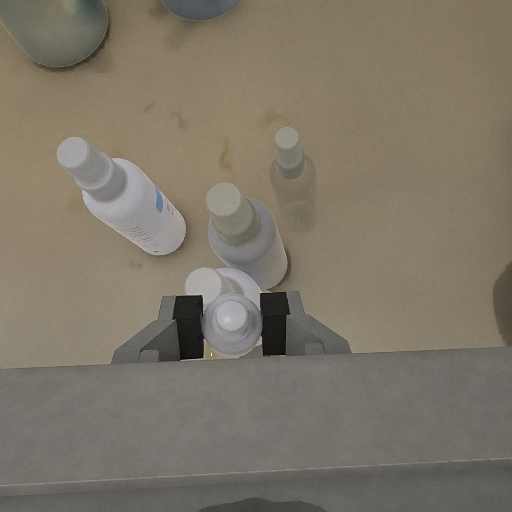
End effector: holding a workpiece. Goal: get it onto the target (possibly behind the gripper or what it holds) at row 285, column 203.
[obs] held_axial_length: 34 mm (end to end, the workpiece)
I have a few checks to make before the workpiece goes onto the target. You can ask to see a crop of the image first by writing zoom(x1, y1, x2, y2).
zoom(150, 230, 360, 440)
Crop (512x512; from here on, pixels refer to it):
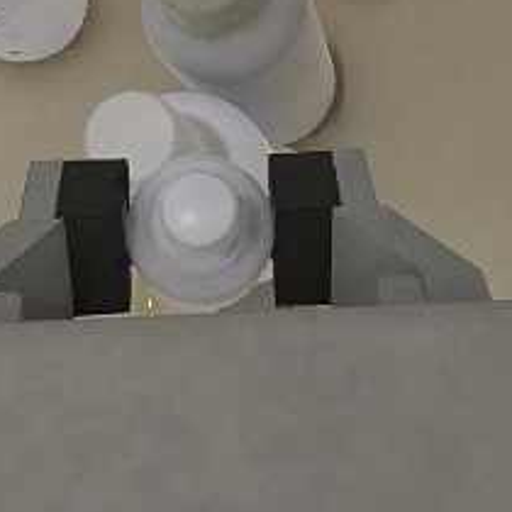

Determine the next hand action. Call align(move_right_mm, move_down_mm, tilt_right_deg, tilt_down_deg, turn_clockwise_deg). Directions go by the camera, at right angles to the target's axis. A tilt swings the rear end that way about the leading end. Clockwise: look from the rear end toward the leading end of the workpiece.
align(-15.0, -19.2, -10, 2, 0)

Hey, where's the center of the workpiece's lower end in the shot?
(201, 240)

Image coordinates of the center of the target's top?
(129, 136)

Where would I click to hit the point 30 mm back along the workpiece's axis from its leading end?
(199, 212)

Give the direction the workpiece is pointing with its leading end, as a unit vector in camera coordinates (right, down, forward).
[-0.04, 0.27, 0.96]

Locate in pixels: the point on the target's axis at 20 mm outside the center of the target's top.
(99, 114)

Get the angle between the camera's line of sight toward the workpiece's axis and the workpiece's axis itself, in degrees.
7.3 degrees

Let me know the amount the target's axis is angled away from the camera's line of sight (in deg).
17.0 degrees

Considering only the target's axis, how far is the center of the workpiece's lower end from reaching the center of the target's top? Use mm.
12 mm

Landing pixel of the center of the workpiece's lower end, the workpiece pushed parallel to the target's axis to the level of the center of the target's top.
(214, 247)
